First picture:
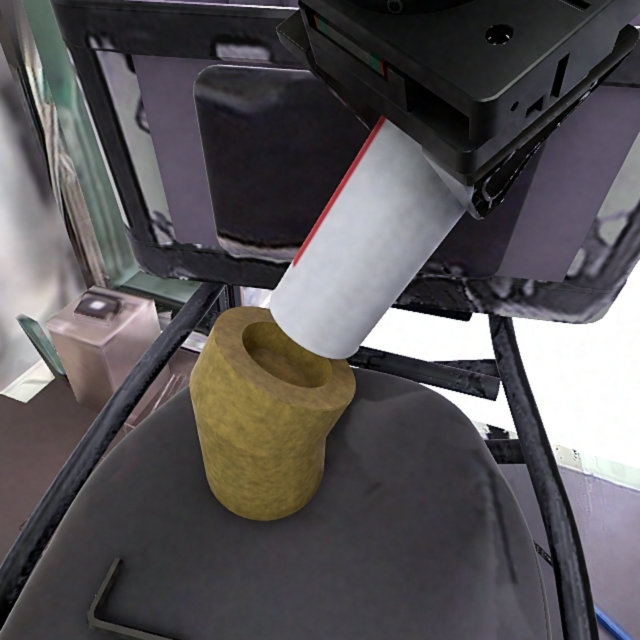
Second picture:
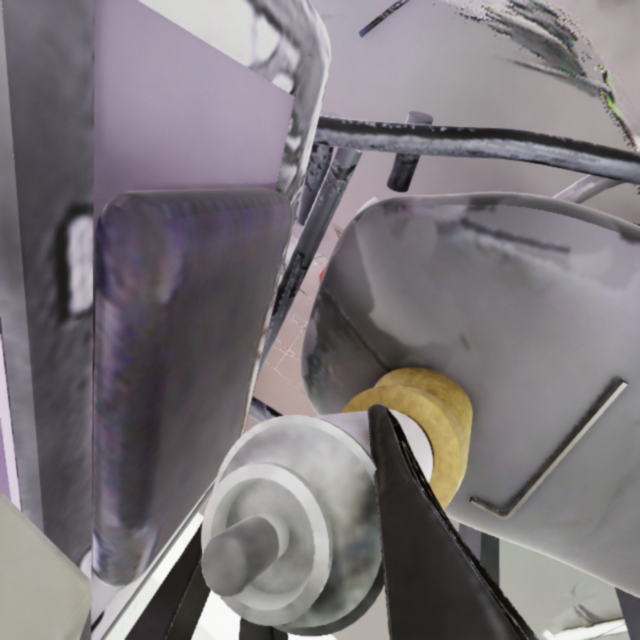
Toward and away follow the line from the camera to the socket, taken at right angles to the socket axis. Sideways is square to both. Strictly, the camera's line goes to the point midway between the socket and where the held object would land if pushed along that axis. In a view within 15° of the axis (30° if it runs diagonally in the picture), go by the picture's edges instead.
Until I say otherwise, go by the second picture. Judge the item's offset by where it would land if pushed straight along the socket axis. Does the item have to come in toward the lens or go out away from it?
out

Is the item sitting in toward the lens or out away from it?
in

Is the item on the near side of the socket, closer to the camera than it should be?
Yes

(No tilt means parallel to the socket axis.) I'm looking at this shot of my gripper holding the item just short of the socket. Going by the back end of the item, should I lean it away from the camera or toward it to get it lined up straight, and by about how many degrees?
Away from the camera, 5°
